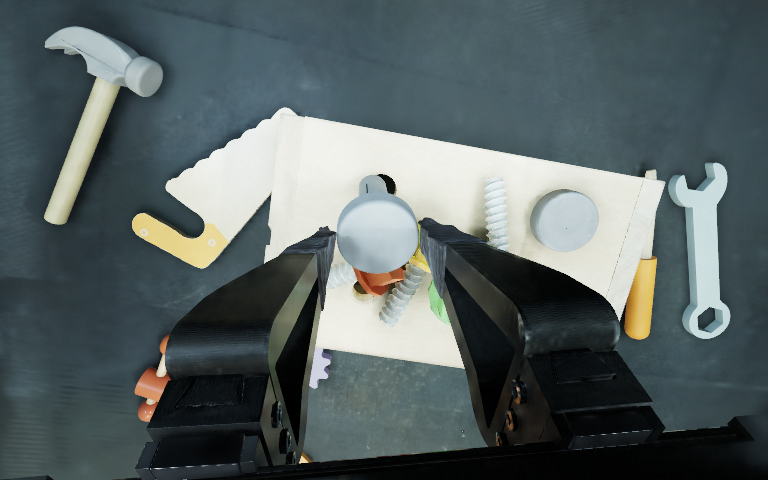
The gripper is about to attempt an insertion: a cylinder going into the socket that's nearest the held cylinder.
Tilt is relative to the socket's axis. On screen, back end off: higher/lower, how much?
Lower, 17.0°

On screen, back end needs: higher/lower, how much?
Higher, 17.0°

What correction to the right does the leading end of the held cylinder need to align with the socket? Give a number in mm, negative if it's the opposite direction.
4.7

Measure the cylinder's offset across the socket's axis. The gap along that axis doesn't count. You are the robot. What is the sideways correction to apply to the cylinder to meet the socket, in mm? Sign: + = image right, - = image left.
+4.7 mm

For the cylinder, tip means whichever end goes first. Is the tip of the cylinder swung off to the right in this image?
No.

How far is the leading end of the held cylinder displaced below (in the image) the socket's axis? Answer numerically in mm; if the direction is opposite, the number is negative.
-1.4

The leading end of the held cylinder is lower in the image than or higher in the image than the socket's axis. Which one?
higher

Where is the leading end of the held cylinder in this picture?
[372, 187]

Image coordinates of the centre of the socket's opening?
[381, 189]

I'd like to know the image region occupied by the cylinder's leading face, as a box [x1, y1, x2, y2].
[358, 174, 385, 200]

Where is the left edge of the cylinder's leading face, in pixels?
[358, 187]

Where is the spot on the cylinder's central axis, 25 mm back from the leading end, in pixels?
[374, 208]

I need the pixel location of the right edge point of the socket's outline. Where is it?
[396, 189]

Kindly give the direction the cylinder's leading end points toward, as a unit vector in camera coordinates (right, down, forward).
[-0.07, -0.50, 0.87]

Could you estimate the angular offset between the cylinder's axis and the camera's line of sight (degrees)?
21.9

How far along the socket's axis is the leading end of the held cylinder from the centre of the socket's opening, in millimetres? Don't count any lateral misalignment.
Unclear from nearly end-on: roughly 1 to 22 mm. A side view would help.

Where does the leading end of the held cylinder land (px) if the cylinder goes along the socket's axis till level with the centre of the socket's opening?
[372, 186]

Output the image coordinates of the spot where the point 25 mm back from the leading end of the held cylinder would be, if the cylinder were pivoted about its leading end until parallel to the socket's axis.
[372, 192]

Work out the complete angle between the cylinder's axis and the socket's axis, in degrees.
17.2
